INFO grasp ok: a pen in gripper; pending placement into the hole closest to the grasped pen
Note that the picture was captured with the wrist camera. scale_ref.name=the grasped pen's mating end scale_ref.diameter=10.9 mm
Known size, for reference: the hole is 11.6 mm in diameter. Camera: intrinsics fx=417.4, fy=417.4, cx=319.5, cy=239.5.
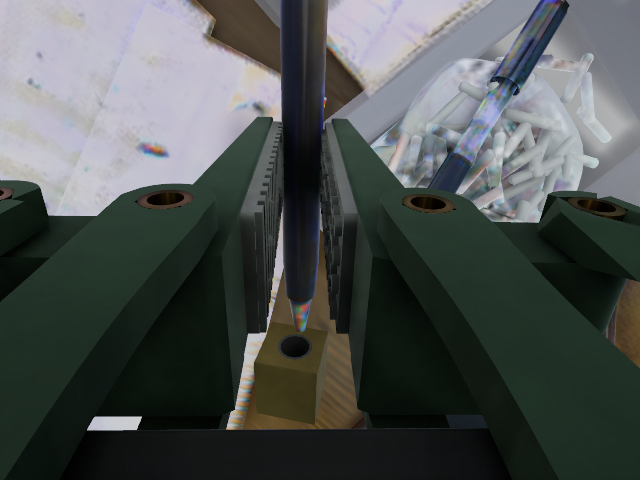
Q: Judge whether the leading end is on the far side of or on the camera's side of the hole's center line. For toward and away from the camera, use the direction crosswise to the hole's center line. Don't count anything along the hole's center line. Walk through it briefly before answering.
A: Leading end at (300, 332), hole at (294, 346)
Gap along the axis ≈ 11.2 mm
Pushed straight in, it lands at (299, 353)
Its miss has a component of 7.0 px towards the camera
Scale that way ≈ 1.88 px/mm
Offset = 7.0 / 1.88 = 3.7 mm
So: Camera's side
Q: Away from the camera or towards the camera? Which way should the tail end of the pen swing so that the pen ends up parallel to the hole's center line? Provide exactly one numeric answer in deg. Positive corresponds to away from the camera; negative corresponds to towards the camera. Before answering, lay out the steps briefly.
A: If it were straight, the pen would be seen about 46° from end-on
It's seen about 47° from end-on
Its tail end leans 47 - 46 = 1° away from the camera, so its leading end points towards the camera
So: -1
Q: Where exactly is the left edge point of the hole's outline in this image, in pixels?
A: (280, 346)
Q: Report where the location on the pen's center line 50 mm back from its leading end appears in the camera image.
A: (301, 213)
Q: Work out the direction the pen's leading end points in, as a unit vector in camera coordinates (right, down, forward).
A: [-0.03, 0.87, 0.50]
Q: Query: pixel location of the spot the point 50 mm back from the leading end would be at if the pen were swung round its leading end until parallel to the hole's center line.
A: (301, 214)
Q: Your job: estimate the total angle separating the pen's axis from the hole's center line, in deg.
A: 1°
